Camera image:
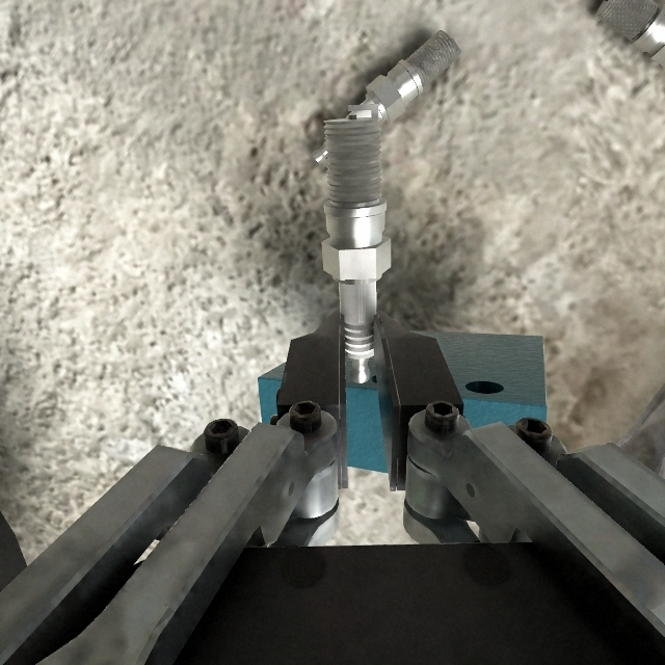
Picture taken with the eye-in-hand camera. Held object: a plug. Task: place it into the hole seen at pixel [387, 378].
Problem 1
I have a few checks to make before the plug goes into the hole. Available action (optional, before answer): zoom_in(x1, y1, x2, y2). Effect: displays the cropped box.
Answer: zoom_in(230, 260, 430, 460)
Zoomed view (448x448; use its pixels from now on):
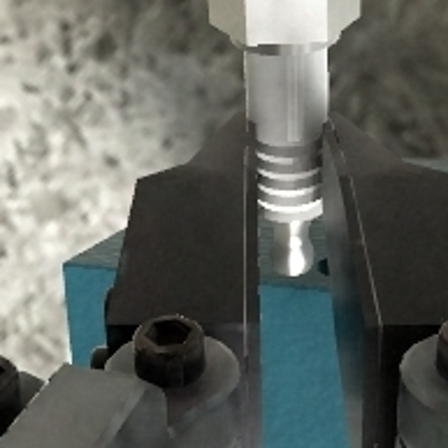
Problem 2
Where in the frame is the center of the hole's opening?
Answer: (353, 265)
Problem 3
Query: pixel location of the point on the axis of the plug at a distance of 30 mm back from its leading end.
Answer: (286, 65)
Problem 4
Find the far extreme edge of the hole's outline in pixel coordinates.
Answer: (351, 254)
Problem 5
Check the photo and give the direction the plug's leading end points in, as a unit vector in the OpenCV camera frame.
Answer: [0.06, 0.88, 0.47]
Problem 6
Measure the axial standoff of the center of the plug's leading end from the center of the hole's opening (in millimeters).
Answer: 3.2 mm
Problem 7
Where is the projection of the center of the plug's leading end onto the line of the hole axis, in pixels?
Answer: (352, 245)
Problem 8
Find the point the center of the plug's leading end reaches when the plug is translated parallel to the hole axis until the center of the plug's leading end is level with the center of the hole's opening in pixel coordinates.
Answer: (293, 285)
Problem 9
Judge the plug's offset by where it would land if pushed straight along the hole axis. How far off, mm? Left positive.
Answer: 8.7 mm
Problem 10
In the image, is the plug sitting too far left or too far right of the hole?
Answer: Left
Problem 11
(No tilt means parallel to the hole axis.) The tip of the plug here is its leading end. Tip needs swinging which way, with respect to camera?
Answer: Toward the camera.
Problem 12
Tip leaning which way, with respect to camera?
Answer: Away from the camera.
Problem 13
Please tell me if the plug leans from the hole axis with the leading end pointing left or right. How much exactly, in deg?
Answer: left, 1 degree
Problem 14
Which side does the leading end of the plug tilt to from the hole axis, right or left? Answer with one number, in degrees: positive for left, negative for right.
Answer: 1
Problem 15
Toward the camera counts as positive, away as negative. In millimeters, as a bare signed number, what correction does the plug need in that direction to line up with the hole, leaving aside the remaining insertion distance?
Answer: -7.8
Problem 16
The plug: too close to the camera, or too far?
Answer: Too close
